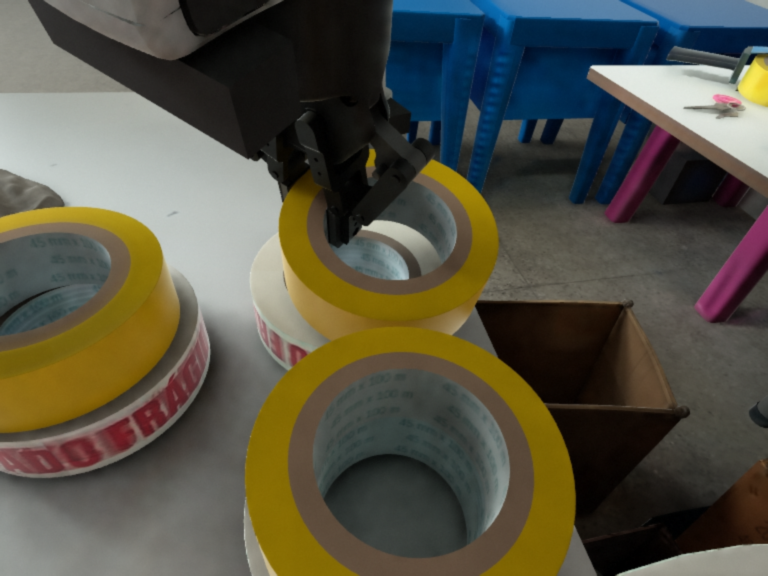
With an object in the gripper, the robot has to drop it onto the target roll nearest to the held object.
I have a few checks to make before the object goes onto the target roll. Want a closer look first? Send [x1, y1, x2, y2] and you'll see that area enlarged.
[240, 100, 700, 560]
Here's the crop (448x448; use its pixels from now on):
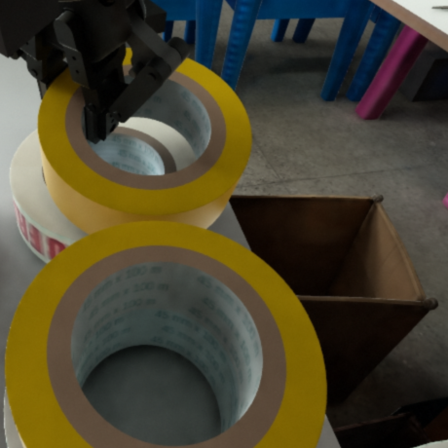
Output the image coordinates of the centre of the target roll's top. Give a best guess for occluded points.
(110, 166)
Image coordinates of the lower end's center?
(139, 161)
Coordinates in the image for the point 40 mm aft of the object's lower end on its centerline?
(146, 122)
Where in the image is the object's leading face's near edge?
(135, 248)
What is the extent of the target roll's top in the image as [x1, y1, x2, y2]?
[9, 109, 206, 243]
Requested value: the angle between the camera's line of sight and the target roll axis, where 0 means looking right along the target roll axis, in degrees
48 deg
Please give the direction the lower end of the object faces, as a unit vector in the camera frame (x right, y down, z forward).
[-0.10, 0.54, 0.84]
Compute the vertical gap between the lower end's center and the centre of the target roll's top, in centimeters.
1.60 cm
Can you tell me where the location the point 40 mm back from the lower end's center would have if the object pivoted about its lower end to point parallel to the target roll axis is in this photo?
(144, 112)
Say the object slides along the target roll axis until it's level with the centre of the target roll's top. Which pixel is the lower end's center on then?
(138, 178)
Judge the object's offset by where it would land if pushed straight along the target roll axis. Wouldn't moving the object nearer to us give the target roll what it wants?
No
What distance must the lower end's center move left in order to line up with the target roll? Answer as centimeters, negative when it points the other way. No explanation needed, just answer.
2.02
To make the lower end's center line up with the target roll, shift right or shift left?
left
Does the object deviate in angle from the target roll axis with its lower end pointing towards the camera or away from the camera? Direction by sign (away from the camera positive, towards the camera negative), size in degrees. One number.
13
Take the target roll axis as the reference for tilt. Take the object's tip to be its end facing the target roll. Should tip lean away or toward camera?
toward
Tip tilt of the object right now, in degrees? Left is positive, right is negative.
+2°
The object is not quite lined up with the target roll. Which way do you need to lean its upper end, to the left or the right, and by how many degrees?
To the left, 2°
